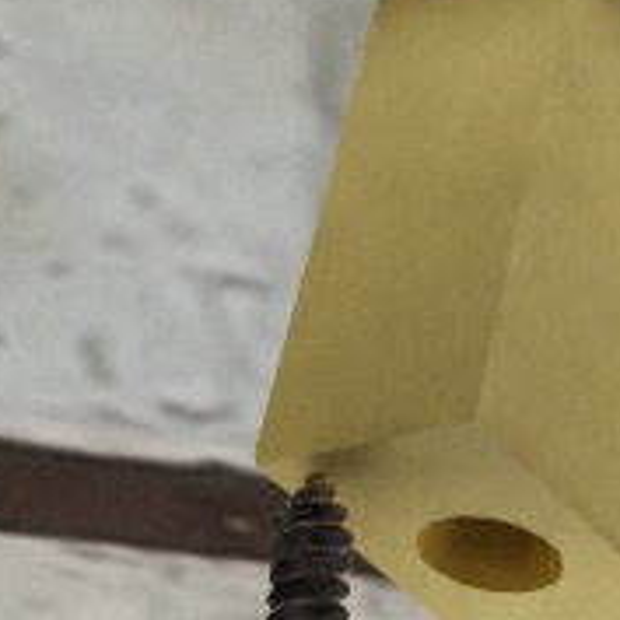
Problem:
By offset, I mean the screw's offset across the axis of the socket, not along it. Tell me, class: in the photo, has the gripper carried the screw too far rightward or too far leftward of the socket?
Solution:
It has carried it too far leftward.
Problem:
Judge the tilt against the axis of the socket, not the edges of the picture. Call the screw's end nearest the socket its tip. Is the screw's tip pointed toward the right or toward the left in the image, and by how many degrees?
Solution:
Toward the left, 9°
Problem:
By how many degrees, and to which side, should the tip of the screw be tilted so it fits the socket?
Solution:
9° to the right
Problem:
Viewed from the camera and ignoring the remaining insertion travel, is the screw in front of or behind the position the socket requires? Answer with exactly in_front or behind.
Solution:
in_front
